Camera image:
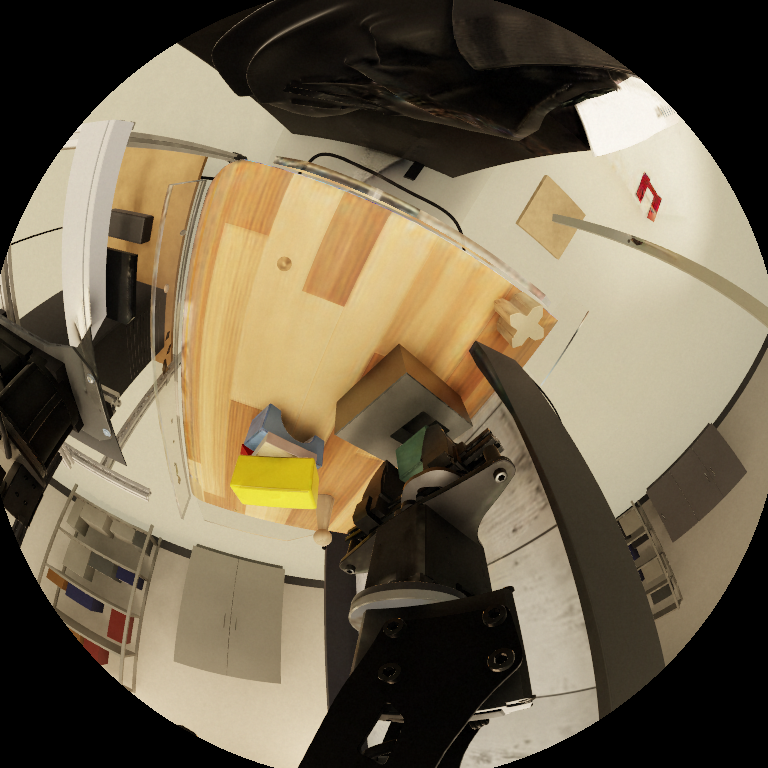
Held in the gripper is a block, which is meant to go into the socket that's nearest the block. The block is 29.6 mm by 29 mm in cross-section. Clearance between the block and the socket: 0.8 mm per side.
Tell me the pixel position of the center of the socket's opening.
(420, 433)
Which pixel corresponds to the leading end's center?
(423, 447)
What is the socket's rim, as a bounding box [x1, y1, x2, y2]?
[389, 410, 450, 453]
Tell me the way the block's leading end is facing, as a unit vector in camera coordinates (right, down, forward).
[-0.06, -0.43, 0.90]
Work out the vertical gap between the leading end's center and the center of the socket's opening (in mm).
6.3
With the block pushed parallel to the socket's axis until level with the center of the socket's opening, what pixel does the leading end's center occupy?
(422, 441)
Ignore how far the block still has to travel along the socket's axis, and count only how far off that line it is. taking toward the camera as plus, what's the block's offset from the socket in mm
-8.4 mm
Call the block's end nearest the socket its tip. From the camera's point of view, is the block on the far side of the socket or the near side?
The far side
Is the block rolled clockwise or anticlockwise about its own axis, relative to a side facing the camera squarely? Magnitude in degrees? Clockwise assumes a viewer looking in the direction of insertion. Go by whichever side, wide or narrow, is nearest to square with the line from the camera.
29 degrees anticlockwise
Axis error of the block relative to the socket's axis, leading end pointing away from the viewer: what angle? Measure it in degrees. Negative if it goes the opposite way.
12
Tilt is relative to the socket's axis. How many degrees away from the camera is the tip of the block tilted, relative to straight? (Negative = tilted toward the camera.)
12°
